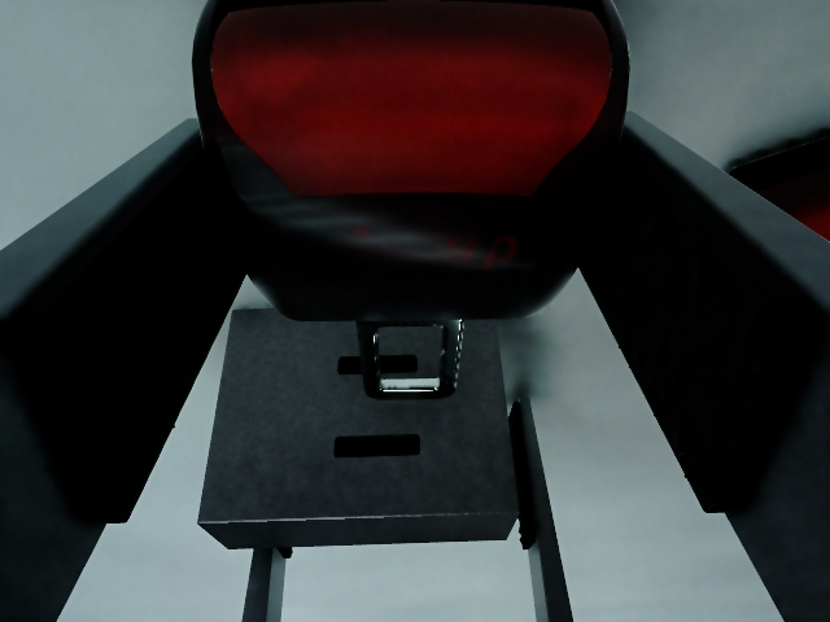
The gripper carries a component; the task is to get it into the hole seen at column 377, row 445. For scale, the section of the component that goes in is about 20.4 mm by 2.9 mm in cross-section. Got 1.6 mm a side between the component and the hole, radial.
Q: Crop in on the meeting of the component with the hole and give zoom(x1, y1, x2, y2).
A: zoom(170, 170, 570, 570)
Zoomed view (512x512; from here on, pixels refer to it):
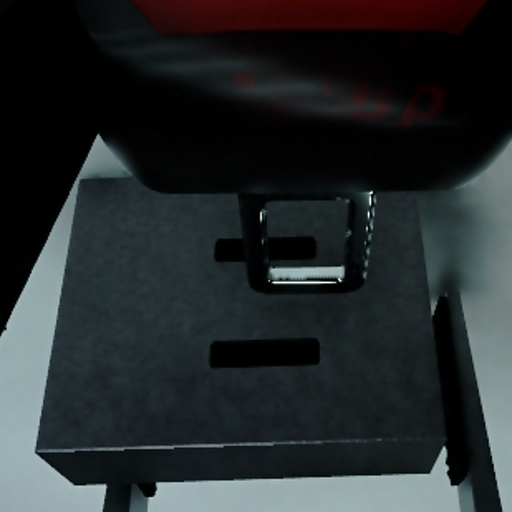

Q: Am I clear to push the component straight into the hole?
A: No. Swing the component's rear end 4 deg closer to the camera, pivoting on its leading end. Move the component 9.4 mm left and 1.6 mm farther from the camera. Then push it straight in.
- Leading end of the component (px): (306, 288)
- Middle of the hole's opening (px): (264, 352)
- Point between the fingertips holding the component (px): (308, 32)
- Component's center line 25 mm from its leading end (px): (307, 206)
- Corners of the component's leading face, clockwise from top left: (255, 282), (357, 280), (358, 294), (255, 296)
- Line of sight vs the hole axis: 21 deg
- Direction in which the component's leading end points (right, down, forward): [-0.01, 0.61, 0.79]
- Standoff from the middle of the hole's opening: 32.6 mm
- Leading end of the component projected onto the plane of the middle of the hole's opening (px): (309, 354)
